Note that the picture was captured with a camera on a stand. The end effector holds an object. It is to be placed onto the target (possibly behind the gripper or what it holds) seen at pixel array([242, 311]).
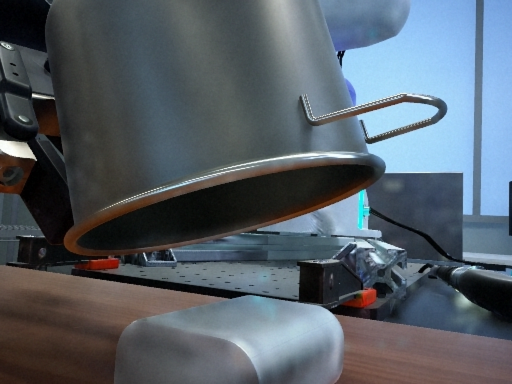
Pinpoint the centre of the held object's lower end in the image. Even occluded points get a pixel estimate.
[231, 218]
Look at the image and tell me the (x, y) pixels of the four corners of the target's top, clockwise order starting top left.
[129, 316], [242, 293], [331, 307], [241, 342]
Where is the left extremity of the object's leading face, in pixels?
[72, 256]
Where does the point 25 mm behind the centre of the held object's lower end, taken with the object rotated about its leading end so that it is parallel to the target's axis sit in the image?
[235, 140]
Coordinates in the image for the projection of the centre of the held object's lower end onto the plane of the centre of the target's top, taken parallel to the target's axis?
[226, 295]
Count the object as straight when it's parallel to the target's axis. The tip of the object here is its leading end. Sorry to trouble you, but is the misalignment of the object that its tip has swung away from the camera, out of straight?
No
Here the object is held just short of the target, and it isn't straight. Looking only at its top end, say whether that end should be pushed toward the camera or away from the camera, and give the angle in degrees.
Toward the camera, 8.5°
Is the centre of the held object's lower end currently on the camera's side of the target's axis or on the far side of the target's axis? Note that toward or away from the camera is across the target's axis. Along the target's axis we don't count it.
far side
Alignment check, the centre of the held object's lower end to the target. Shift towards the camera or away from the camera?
towards
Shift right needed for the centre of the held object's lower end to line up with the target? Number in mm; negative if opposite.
+4.7
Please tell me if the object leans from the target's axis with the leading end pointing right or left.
right
